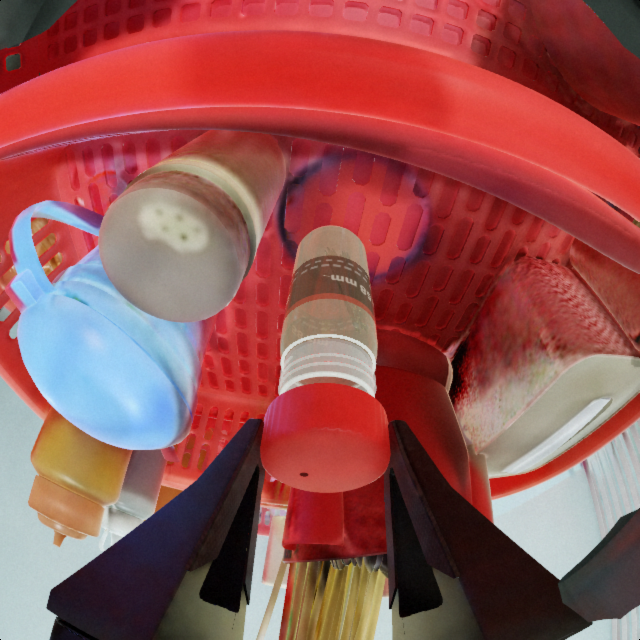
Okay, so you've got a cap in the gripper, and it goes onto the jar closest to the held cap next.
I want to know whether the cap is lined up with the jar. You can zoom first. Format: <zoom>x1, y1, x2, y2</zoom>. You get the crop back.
<zoom>240, 330, 420, 510</zoom>
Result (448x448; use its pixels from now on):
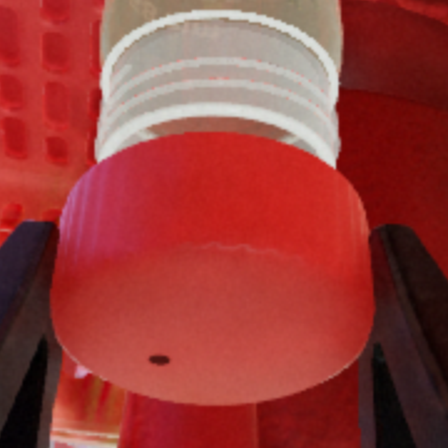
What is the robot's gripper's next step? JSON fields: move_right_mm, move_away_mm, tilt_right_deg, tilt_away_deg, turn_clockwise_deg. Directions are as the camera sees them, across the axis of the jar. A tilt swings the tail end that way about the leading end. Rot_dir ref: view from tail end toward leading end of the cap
{"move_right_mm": 0.0, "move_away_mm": -2.3, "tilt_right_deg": -1, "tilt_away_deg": 11, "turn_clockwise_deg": 0}
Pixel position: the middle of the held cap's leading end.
(214, 238)
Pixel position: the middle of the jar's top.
(216, 179)
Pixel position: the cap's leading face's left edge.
(62, 231)
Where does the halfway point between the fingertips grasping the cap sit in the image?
(213, 253)
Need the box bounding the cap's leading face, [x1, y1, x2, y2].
[61, 131, 367, 317]
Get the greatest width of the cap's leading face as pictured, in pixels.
306
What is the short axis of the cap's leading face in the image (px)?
187
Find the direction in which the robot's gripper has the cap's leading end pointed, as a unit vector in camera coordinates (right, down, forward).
[0.03, -0.54, 0.84]
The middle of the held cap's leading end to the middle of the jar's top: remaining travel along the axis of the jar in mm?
8.4 mm
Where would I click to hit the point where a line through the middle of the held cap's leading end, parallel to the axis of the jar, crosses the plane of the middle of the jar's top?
(215, 188)
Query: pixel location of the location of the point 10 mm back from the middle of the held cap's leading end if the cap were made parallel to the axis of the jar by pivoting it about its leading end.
(211, 303)
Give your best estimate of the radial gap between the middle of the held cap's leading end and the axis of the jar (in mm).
2.3
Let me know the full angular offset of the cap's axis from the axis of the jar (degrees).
11
